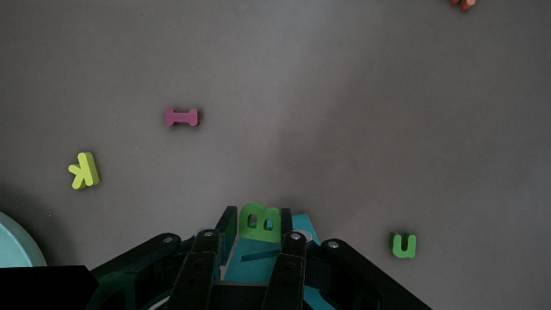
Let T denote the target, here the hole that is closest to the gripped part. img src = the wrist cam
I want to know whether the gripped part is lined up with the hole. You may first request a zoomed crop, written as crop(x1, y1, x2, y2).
crop(190, 180, 300, 290)
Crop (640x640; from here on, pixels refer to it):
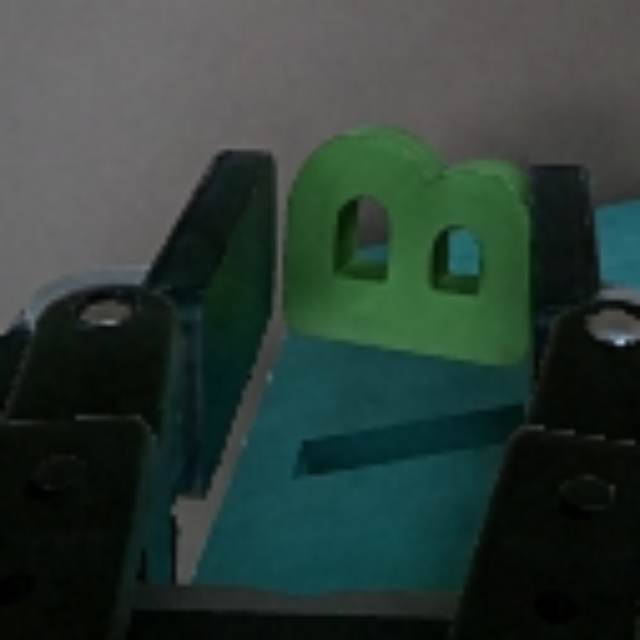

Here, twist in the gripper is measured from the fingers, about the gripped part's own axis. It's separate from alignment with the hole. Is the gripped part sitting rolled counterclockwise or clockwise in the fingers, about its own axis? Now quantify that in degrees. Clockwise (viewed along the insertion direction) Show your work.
Across its leading end, its midline runs from [296, 322] to [530, 359]
Square in the fingers, that would run from [288, 331] to [532, 349]
So it's rolled about 13° clockwise
Final answer: clockwise, 13°

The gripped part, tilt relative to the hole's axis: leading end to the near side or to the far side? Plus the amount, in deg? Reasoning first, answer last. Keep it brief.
If it were straight, the gripped part would be seen about 67° from end-on
It's seen about 71° from end-on
Its rear end leans 71 - 67 = 4° to the far side, so its leading end points to the near side
Final answer: near side, 4°

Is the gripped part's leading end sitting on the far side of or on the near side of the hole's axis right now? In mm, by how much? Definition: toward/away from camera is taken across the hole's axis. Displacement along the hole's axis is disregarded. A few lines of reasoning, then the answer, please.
Leading end at [410, 340], hole at [424, 437]
Gap along the axis ≈ 13.2 mm
Pushed straight in, it lands at [430, 443]
Its miss has a component of 7.0 px to the near side
Scale that way ≈ 4.04 px/mm
Offset = 7.0 / 4.04 = 1.7 mm
Final answer: near side, 1.7 mm

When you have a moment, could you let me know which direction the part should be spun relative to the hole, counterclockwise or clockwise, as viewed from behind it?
Counterclockwise

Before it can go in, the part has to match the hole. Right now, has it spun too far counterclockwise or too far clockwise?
clockwise

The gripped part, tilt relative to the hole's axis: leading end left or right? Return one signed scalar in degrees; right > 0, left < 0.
-15

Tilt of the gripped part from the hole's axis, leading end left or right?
left

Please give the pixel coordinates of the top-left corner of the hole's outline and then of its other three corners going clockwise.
[302, 440], [551, 398], [553, 434], [290, 479]

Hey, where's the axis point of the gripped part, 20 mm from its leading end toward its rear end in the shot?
[422, 176]

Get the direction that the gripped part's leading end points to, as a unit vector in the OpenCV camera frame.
[-0.07, 1.00, -0.03]
